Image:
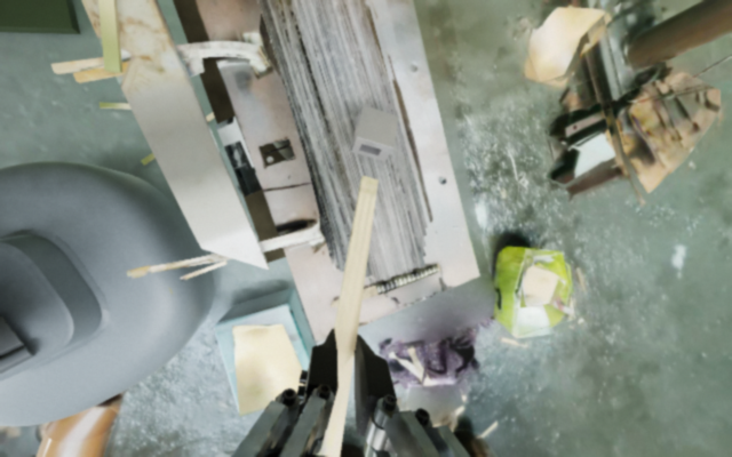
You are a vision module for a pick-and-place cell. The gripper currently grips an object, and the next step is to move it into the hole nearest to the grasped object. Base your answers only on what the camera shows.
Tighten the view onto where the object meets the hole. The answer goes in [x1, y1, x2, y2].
[280, 120, 420, 260]
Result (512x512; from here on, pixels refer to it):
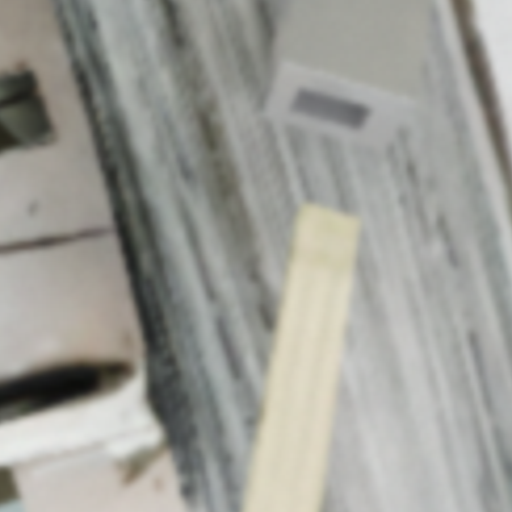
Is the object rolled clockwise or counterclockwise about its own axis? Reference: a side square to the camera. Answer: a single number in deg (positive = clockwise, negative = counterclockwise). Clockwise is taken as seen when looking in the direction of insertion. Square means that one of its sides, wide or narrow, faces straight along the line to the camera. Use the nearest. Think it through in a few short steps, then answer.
Across its leading end, its midline runs from (298, 209) to (356, 225)
Square to the camera, that would run from (297, 212) to (357, 222)
So it's rolled about 9° clockwise
Answer: 9
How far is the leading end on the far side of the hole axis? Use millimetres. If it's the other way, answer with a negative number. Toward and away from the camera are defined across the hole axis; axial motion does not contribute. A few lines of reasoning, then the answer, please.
Leading end at (327, 217), hole at (330, 109)
Gap along the axis ≈ 26.7 mm
Pushed straight in, it lands at (343, 124)
Its miss has a component of 12.8 px away from the camera
Scale that way ≈ 2.39 px/mm
Offset = 12.8 / 2.39 = 5.4 mm
Answer: 5.4
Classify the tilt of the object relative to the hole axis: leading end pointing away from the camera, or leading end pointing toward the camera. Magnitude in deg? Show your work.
If it were straight, the object would be seen about 61° from end-on
It's seen about 49° from end-on
Its tail end leans 61 - 49 = 12° toward the camera, so its leading end points away from the camera
Answer: Away, 12°
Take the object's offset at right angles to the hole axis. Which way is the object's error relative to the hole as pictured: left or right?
Right
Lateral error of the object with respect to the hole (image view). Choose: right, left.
Right
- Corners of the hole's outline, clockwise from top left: (298, 86), (372, 108), (360, 130), (288, 109)
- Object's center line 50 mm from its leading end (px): (298, 392)
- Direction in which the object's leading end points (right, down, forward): [0.13, -0.85, 0.51]
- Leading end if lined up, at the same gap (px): (314, 203)
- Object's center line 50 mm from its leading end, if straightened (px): (295, 412)
